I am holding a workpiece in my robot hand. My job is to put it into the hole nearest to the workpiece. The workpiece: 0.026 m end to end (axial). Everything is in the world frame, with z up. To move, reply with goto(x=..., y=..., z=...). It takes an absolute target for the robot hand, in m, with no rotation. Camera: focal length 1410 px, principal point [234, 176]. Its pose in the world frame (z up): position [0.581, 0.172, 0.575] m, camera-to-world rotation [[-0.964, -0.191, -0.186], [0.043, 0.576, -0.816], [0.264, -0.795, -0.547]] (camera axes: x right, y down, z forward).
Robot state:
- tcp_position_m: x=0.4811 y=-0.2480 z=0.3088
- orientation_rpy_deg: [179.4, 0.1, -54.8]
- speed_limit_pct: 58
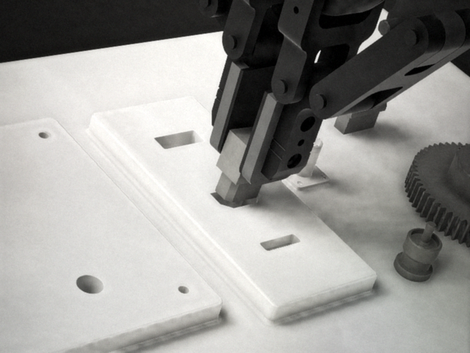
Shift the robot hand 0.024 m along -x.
goto(x=0.4571, y=-0.2480, z=0.3088)
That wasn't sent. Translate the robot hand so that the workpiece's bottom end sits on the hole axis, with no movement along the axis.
goto(x=0.4808, y=-0.2478, z=0.3088)
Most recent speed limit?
58%
